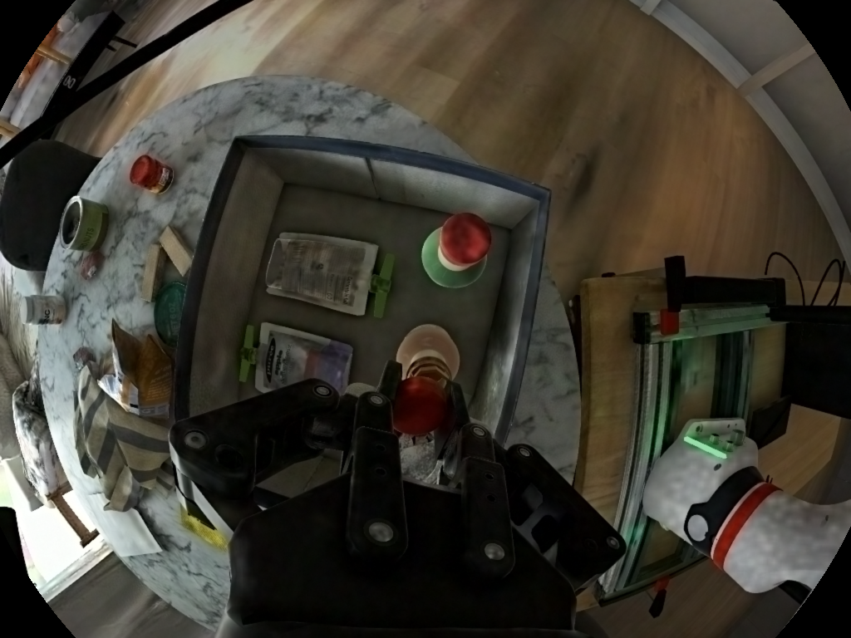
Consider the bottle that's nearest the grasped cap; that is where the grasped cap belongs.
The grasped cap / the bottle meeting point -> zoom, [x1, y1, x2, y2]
[350, 350, 460, 460]
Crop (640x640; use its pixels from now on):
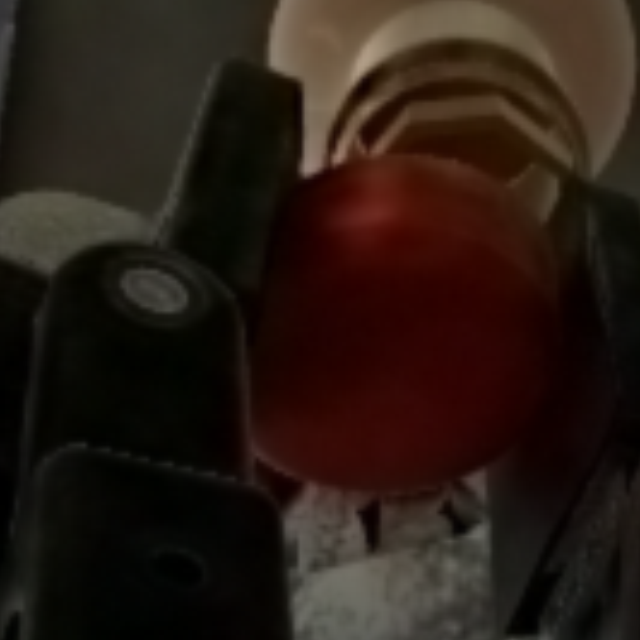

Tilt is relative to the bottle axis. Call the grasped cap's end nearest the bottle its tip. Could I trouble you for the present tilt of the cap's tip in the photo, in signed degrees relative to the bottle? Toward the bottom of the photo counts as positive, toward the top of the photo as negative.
-14°

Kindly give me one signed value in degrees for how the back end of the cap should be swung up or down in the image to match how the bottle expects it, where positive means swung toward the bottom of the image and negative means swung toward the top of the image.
-14°
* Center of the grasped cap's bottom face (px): [392, 285]
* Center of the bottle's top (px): [466, 226]
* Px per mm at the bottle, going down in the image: 10.9

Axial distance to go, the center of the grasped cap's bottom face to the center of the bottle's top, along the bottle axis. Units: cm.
Hard to tell when looking along the axis: about 0.9 to 2.7 cm. A look from the side would help.
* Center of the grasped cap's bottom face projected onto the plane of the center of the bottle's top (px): [397, 233]
